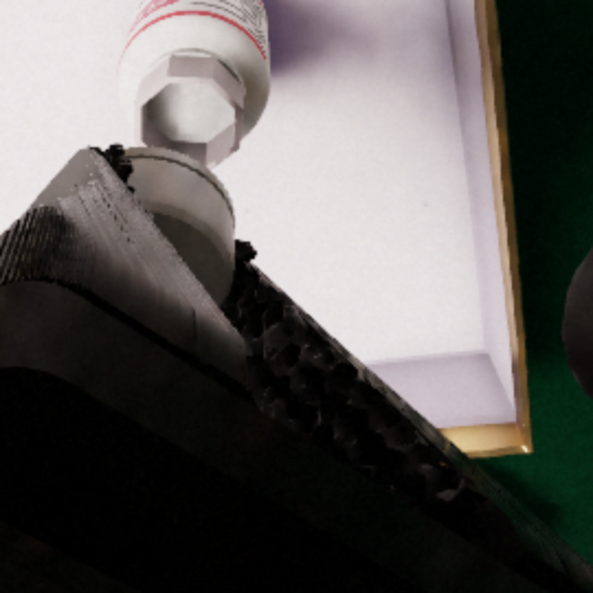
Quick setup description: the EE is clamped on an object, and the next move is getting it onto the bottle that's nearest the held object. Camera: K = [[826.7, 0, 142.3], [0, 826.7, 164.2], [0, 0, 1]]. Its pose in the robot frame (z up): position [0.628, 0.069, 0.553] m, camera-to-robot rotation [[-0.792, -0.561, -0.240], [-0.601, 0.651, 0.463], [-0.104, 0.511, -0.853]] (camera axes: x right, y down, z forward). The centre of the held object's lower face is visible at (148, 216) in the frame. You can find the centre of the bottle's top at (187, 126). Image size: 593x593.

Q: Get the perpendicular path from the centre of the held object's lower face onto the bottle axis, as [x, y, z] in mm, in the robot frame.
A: [-5.2, -0.9, 0.0]
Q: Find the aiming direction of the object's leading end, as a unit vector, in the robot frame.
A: [0.07, -0.06, -1.00]
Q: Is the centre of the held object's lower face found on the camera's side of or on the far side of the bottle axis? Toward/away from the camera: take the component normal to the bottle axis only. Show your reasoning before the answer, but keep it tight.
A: Leading end at (148, 216), bottle at (187, 126)
Gap along the axis ≈ 38.0 mm
Pushed straight on, it lands at (165, 115)
Its miss has a component of 7.9 px towards the camera
Scale that way ≈ 4.17 px/mm
Offset = 7.9 / 4.17 = 1.9 mm
So: Camera's side
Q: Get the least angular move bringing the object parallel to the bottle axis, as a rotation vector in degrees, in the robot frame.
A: [3, 4, 0]
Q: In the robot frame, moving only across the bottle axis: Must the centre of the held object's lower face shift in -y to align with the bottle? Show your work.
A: Move right ≈ 5.0 mm, along [-0.86, -0.51, 0.00]
Move away from the camera ≈ 1.9 mm, along [-0.51, 0.86, 0.00]
y: 5.0 × -0.51 + 1.9 × 0.86 = -0.9 mm
So: Yes
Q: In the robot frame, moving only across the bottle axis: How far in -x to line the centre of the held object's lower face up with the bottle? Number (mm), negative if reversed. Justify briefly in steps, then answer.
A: Move right ≈ 5.0 mm, along [-0.86, -0.51, 0.00]
Move away from the camera ≈ 1.9 mm, along [-0.51, 0.86, 0.00]
x: 5.0 × -0.86 + 1.9 × -0.51 = -5.3 mm
So: 5.3
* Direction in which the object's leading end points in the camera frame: [0.08, -0.58, 0.81]
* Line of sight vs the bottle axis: 28°
